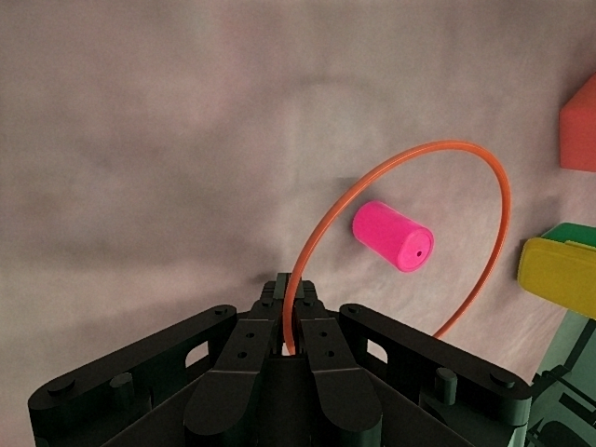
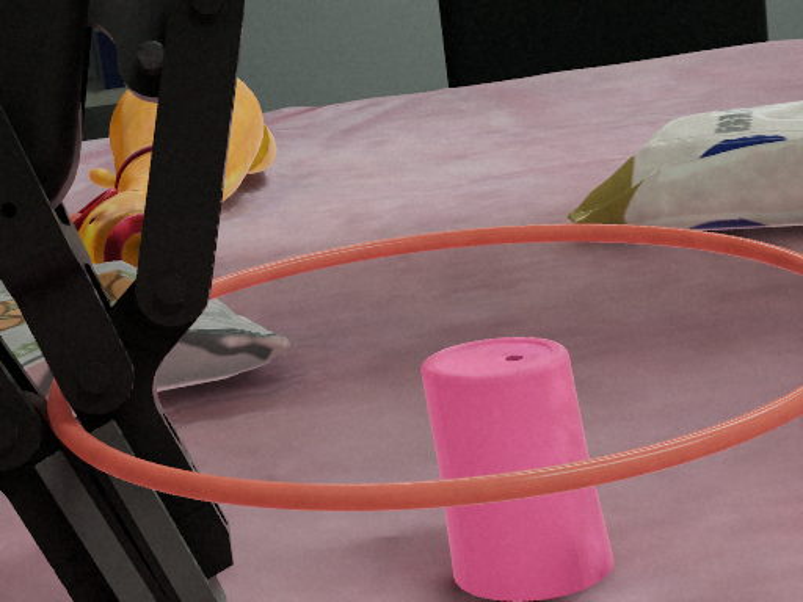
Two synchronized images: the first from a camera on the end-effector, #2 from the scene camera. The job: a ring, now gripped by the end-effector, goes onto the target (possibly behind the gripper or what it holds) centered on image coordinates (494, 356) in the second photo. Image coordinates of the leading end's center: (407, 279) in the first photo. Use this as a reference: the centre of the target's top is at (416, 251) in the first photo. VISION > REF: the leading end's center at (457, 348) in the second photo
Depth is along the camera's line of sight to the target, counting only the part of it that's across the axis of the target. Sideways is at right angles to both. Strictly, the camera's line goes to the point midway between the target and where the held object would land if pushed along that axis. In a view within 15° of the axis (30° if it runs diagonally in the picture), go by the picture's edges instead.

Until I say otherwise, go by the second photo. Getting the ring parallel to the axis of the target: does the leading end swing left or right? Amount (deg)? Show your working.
Leading end at (457, 348)
10 mm back along its center line: (452, 295)
If it were straight, that would be at (451, 294)
The difference has a component of 0.9 px right
At about 5.64 px/mm, that's 0.9 / 5.64 = 0.2 mm
Its rear end leans asin(0.2 / 10) = 1° that way, so its leading end points left
Answer: Right, 1°

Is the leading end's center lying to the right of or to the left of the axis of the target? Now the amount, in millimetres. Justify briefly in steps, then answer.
Leading end at (457, 348), target at (494, 356)
Gap along the axis ≈ 6.1 mm
Pushed straight on, it lands at (461, 381)
Its miss has a component of 35.2 px left
Scale that way ≈ 5.46 px/mm
Offset = 35.2 / 5.46 = 6.4 mm
Answer: Left, 6.4 mm

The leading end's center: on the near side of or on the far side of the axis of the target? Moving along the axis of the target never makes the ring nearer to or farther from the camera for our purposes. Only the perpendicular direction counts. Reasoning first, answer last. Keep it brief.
The second photo: leading end at (457, 348), target at (494, 356)
The first photo: leading end at (407, 279), target at (416, 251)
Let g be the gap along the axis, d the offset away from the second photo's camera, and s the offset to the right in the second photo
s ≈ -6.5 mm
In the second photo it looks 2.1 mm out along the axis: 0.96 g + 0.26 d = 2.1
In the first photo it looks 15.3 mm across the axis (down is positive): -0.95 d - 0.32 s = 15.3
Solving: g = 6.0 mm, d = -13.9 mm
Answer: Near side

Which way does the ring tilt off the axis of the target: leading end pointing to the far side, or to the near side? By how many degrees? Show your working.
If it were straight, the ring would be seen about 75° from end-on
It's seen about 72° from end-on
Its rear end leans 75 - 72 = 3° to the near side, so its leading end points to the far side
Answer: Far side, 3°

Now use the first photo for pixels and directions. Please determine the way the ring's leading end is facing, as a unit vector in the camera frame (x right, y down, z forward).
[-0.39, -0.40, 0.83]

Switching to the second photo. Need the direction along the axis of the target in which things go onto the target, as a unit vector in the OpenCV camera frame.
[0.12, 0.97, 0.23]

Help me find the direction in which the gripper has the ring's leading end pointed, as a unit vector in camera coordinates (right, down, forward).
[0.11, 0.95, 0.28]

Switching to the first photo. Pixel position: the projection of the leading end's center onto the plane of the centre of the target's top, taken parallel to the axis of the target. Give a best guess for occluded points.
(399, 273)
